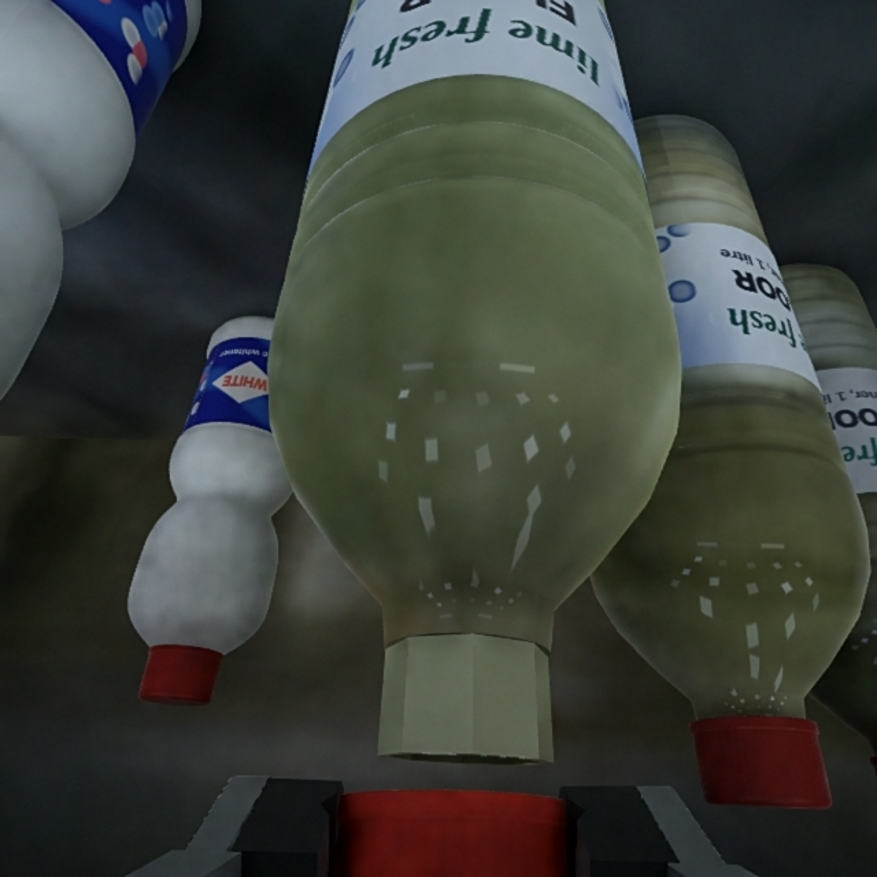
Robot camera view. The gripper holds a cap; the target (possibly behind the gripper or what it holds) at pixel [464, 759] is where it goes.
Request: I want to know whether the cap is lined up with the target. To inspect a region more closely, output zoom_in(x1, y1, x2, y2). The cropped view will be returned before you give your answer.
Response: zoom_in(290, 557, 610, 877)
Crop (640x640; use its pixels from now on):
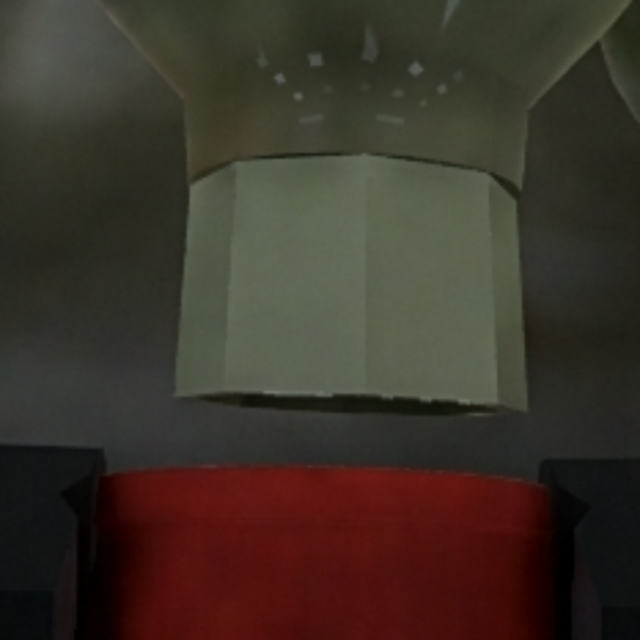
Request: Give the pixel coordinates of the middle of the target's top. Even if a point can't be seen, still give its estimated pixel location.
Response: (348, 406)
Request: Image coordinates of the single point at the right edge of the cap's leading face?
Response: (550, 491)
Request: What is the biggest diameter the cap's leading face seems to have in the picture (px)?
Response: 459
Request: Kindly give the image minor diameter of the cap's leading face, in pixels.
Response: 36
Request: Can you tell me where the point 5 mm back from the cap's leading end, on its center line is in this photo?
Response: (321, 574)
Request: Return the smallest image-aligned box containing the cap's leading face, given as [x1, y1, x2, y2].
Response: [93, 464, 552, 502]
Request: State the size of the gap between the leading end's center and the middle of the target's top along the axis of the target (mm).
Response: 5.0
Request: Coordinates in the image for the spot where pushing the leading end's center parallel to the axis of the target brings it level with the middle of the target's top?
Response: (323, 402)
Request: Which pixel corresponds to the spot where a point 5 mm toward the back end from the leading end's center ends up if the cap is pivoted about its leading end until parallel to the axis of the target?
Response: (319, 574)
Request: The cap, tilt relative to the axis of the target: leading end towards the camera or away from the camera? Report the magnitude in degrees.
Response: 3.6° away
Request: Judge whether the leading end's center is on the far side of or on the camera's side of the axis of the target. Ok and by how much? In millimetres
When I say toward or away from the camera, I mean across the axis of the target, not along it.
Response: Can't tell exactly from this view: somewhere between 9.0 mm to the camera's side and 5.0 mm to the far side. A closer look or another angle would help.
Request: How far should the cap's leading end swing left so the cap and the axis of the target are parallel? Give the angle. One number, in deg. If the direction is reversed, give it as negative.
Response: -1.2
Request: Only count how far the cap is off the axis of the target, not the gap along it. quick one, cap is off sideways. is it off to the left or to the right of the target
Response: to the left
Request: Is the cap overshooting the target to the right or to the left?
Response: left
